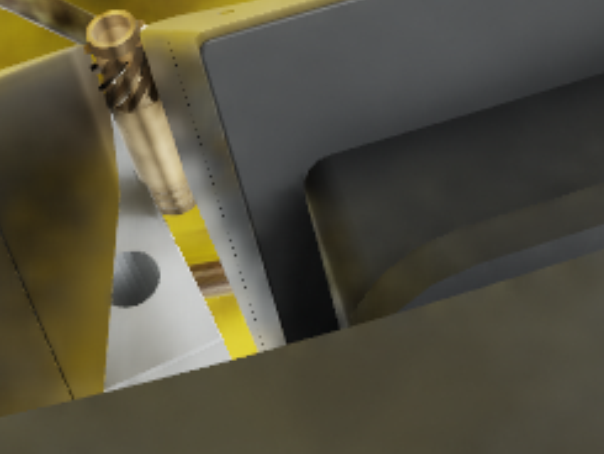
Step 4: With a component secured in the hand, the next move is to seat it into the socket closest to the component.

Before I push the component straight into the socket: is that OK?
Not yet. Swing the component's rear end 4° toward the camera, pivoting on its leading end. Move the component 10.3 mm left and 8.7 mm toward the camera. Then guide it straight in.
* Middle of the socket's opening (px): (128, 278)
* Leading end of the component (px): (176, 195)
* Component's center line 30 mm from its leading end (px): (117, 45)
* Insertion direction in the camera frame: [0.23, 0.61, 0.75]
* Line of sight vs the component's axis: 39°
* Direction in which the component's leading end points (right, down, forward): [0.25, 0.65, 0.71]
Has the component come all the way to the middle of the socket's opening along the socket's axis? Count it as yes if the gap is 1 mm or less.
Yes
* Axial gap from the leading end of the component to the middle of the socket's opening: 0.7 mm
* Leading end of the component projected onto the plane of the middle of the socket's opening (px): (177, 198)
